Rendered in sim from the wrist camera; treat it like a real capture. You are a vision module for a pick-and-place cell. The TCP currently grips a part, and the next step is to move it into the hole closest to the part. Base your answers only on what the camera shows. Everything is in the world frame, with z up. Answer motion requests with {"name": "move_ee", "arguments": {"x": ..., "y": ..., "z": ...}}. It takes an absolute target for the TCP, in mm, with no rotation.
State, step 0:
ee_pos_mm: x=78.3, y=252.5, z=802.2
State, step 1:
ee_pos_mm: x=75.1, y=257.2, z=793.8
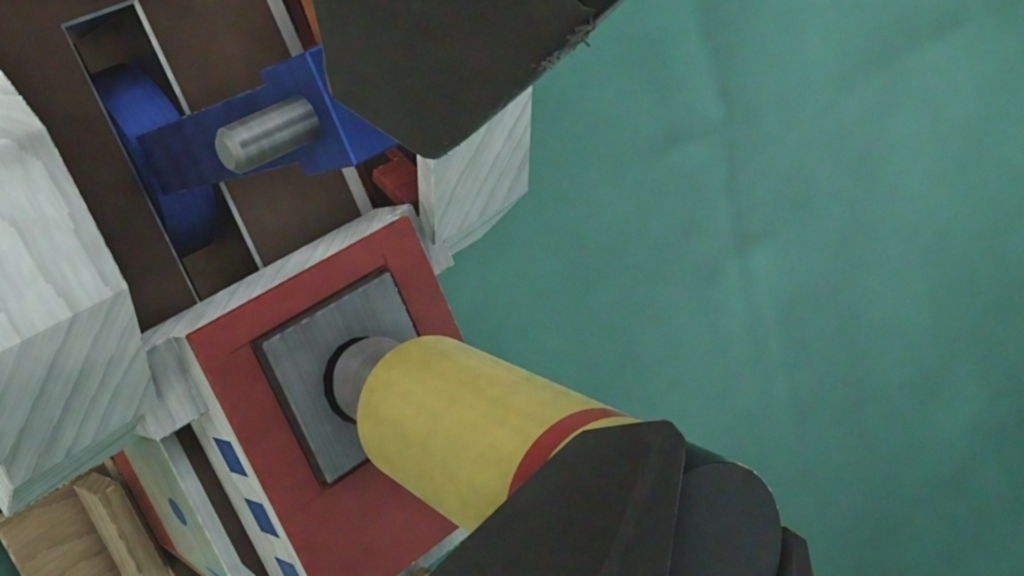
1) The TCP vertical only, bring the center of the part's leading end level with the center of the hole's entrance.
{"name": "move_ee", "arguments": {"x": 75.1, "y": 257.2, "z": 790.1}}
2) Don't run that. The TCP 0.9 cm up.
{"name": "move_ee", "arguments": {"x": 75.1, "y": 257.2, "z": 802.8}}
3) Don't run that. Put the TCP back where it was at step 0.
{"name": "move_ee", "arguments": {"x": 78.3, "y": 252.5, "z": 802.2}}
